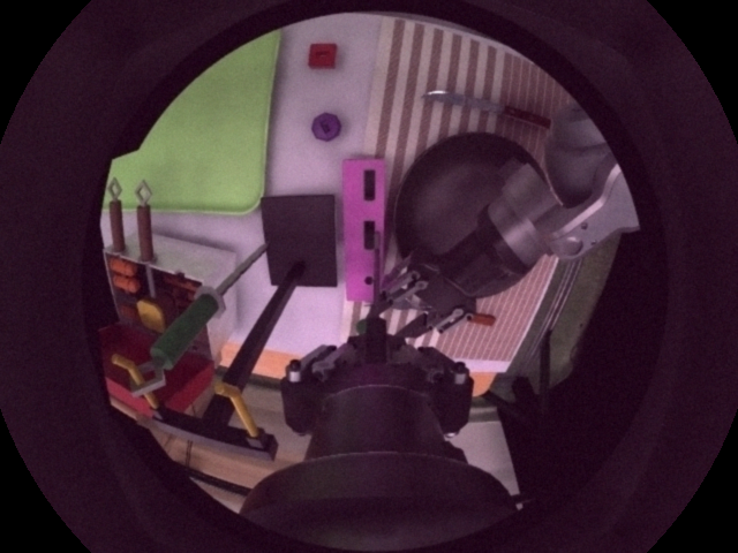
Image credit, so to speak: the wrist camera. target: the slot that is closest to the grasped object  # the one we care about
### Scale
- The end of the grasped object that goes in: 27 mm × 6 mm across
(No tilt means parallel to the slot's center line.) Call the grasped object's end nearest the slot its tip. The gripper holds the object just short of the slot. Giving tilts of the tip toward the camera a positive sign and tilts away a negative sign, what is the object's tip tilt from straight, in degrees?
+27°
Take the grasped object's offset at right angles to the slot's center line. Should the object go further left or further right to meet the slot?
left
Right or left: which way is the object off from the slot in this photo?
It's off to the right.
